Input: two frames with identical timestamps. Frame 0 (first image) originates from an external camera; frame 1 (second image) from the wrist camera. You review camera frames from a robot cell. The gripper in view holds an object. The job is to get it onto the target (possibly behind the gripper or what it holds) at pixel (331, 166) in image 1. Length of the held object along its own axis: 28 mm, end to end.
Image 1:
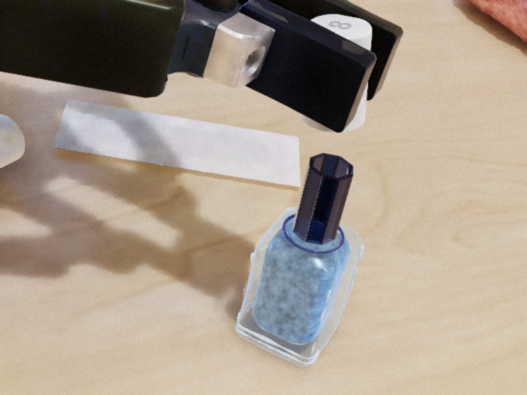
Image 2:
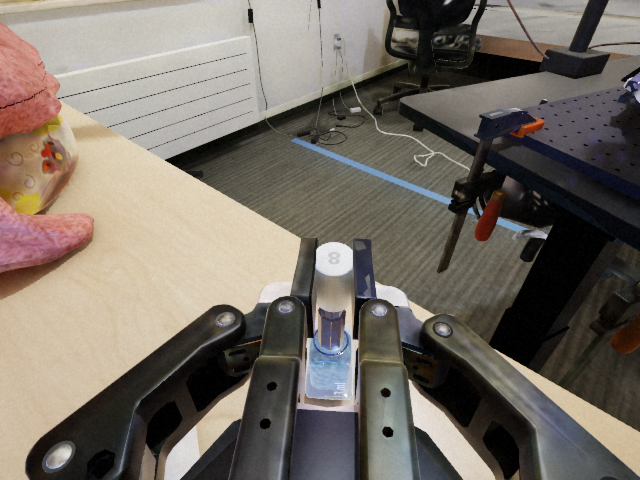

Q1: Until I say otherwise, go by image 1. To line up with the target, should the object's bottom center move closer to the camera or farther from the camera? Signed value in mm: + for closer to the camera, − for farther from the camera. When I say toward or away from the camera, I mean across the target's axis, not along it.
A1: 0

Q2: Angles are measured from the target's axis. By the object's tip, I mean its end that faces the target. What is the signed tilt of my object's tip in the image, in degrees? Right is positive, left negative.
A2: 9°

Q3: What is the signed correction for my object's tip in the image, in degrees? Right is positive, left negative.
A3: -9°

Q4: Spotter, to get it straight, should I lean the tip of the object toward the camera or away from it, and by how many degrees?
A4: Away from the camera, 3°

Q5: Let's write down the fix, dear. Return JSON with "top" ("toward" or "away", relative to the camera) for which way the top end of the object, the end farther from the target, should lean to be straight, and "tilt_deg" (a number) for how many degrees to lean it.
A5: {"top": "toward", "tilt_deg": 3}

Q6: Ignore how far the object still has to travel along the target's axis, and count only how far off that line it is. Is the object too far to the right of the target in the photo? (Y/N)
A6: N
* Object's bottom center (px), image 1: [332, 118]
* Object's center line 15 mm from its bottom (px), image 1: [336, 68]
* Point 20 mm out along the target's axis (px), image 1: [347, 107]
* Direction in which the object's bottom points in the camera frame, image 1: [-0.04, 0.85, 0.52]
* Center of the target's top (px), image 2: [331, 310]
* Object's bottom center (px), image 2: [333, 294]
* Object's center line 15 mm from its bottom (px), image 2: [333, 276]
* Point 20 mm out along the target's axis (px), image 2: [332, 282]
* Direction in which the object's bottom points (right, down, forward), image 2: [0.02, 0.64, 0.77]
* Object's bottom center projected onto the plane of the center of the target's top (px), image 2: [332, 315]
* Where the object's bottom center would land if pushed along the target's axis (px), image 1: [321, 162]

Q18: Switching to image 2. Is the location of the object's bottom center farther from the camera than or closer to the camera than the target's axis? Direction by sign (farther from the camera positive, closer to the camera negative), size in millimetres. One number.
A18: -3

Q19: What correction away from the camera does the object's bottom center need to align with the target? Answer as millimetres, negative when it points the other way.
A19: +3

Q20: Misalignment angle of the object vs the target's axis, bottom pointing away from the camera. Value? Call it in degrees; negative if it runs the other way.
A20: +10

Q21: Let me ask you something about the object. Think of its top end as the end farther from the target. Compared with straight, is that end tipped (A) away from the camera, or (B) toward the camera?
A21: B
